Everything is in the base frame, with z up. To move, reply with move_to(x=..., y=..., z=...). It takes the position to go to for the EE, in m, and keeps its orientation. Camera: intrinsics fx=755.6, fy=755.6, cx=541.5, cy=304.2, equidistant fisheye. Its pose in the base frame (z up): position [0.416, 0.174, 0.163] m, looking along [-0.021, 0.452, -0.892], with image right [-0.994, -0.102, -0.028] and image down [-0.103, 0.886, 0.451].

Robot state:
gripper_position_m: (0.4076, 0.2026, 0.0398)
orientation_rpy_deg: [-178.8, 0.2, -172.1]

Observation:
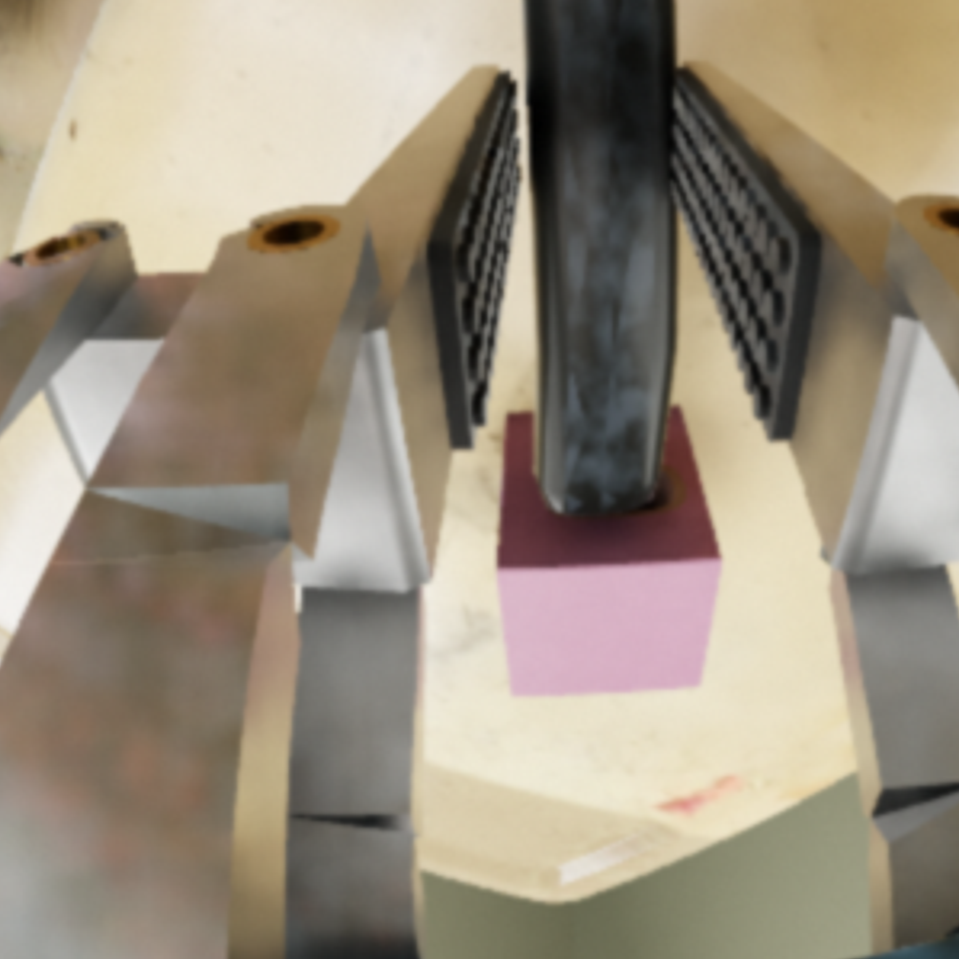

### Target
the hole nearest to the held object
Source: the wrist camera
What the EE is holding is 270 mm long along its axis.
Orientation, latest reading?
[-178.8, 0.2, -172.1]
